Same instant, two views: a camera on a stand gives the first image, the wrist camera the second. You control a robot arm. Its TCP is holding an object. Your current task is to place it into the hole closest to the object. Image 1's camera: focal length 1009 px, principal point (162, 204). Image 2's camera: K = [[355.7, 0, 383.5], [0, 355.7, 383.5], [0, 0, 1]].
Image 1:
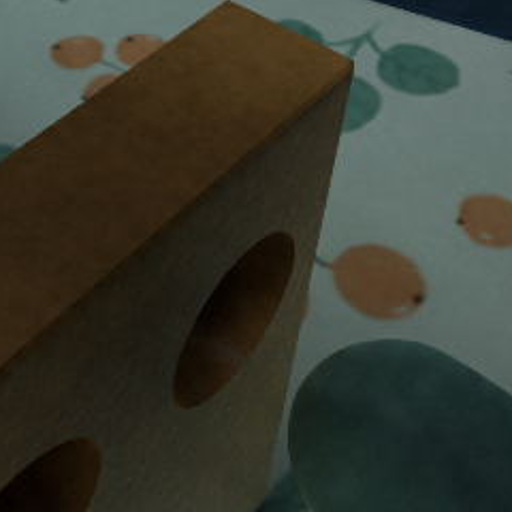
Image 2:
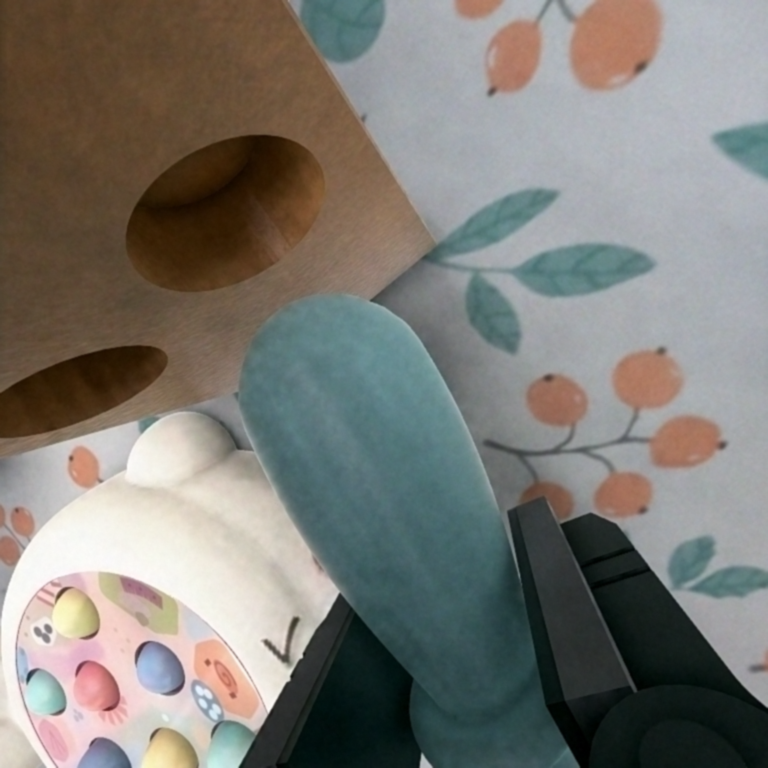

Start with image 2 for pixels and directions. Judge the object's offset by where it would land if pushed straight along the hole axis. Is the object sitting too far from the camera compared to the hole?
Yes
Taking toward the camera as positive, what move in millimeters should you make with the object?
2 mm
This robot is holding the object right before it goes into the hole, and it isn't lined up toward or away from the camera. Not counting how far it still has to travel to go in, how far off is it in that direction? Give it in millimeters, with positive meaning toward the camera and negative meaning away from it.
-2 mm
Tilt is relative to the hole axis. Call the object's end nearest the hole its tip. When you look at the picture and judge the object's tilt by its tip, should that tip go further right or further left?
The tip should go further left.
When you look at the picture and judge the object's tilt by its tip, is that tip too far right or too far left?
The tip is too far right.
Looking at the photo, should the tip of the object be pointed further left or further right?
It should be pointed further left.
